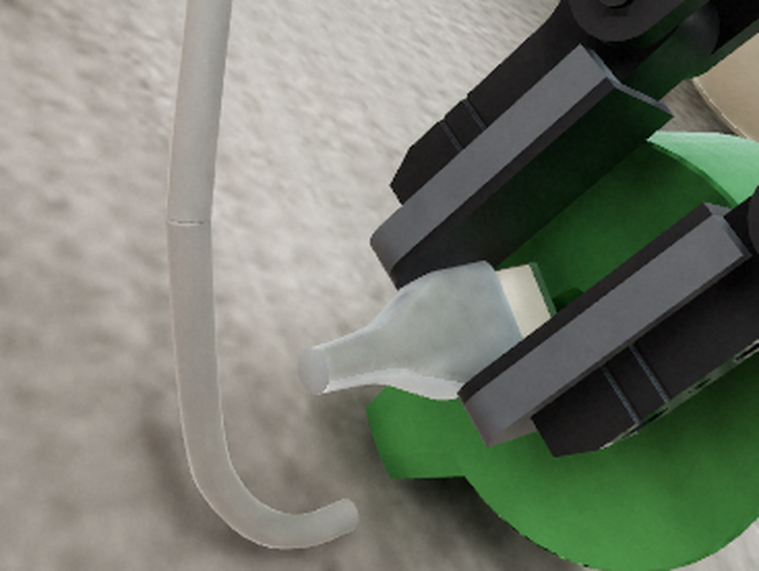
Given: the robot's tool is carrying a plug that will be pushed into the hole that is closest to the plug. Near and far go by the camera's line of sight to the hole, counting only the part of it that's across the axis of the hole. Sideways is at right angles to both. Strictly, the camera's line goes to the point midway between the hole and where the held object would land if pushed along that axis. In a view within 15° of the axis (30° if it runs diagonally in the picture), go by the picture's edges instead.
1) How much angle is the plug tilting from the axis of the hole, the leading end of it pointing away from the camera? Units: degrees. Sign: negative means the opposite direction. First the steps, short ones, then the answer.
If it were straight, the plug would be seen about 33° from end-on
It's seen about 34° from end-on
Its rear end leans 34 - 33 = 1° away from the camera, so its leading end points toward the camera
Answer: -1
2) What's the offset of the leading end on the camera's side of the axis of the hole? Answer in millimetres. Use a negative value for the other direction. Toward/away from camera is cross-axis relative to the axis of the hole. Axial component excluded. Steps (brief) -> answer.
Leading end at (545, 305), hole at (582, 347)
Gap along the axis ≈ 2.1 mm
Pushed straight in, it lands at (553, 303)
Its miss has a component of 15.2 px away from the camera
Scale that way ≈ 6.08 px/mm
Offset = 15.2 / 6.08 = 2.5 mm
Answer: -2.5
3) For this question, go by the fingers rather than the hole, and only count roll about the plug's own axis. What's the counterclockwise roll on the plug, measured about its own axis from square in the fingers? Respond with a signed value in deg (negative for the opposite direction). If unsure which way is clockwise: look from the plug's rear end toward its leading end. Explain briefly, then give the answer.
Across its leading end, its midline runs from (529, 265) to (562, 346)
Square in the fingers, that would run from (522, 270) to (569, 342)
So it's rolled about 14° clockwise
Answer: -14
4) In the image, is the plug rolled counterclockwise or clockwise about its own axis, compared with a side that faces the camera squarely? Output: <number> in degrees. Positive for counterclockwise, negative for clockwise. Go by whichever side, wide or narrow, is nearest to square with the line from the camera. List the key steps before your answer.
Across its leading end, its midline runs from (529, 265) to (562, 346)
Square to the camera, that would run from (533, 263) to (557, 348)
So it's rolled about 8° counterclockwise
Answer: 8
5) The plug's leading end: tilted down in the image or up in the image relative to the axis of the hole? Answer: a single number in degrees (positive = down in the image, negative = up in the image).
-1
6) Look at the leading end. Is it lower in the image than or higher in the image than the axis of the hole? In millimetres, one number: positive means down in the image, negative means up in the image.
-6.8
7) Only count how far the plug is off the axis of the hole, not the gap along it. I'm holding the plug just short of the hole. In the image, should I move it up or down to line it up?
down
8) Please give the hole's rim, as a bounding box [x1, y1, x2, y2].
[543, 288, 623, 407]
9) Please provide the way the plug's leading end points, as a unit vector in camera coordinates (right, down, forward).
[0.60, 0.00, 0.80]
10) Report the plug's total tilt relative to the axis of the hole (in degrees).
2°
